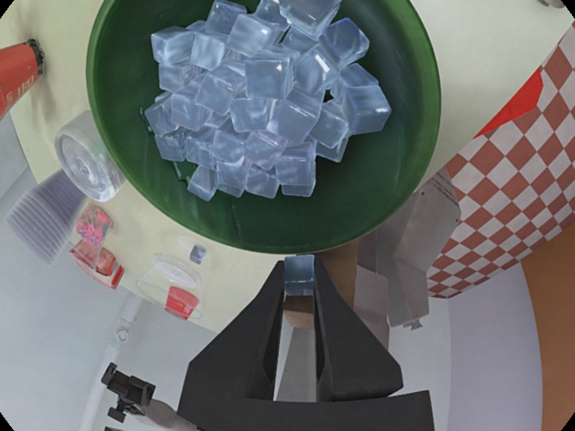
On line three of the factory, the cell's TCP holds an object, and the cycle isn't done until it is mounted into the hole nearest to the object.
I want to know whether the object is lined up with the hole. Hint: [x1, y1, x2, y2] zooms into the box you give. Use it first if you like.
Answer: [260, 240, 370, 350]
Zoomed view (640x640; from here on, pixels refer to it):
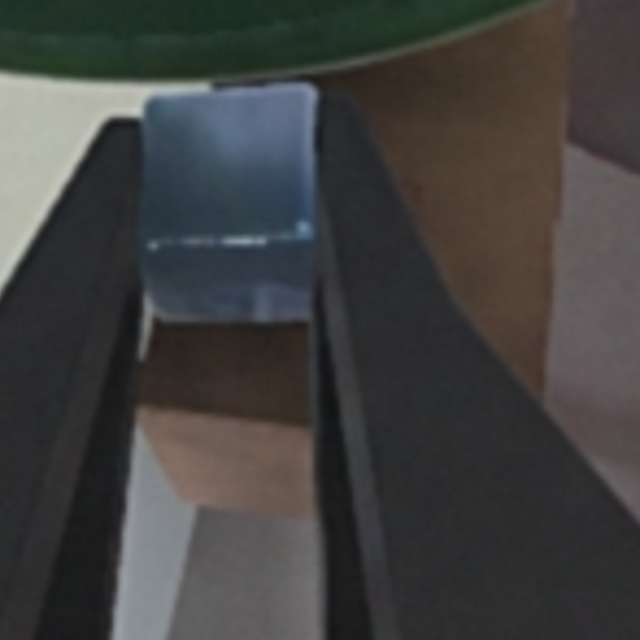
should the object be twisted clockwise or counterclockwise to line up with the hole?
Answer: clockwise
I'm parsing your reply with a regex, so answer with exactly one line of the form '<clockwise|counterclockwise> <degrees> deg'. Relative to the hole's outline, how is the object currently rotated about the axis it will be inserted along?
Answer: counterclockwise 9 deg
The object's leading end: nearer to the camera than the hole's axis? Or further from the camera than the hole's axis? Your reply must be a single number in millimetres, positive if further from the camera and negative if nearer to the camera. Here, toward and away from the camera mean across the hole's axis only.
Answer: -2.8
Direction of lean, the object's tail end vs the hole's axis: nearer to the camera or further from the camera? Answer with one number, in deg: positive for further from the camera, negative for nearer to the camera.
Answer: -1
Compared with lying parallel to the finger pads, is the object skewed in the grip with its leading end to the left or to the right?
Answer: right
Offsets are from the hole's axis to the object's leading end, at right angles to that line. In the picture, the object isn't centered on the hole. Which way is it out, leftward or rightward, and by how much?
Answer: Leftward, 7.9 mm
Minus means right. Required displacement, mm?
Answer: -7.9 mm
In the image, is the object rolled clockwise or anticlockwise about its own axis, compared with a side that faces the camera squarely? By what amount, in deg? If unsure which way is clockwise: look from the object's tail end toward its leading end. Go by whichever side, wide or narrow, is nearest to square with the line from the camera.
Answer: clockwise, 18°
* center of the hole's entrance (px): (329, 248)
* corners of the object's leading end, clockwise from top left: (168, 175), (341, 167), (341, 323), (156, 328)
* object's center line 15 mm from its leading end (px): (228, 176)
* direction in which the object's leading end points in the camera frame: [0.20, 0.67, 0.72]
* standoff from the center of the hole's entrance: 9.1 mm
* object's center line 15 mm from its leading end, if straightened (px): (232, 172)
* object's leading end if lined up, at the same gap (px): (323, 208)
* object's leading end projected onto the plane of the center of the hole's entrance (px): (261, 285)
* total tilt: 2°
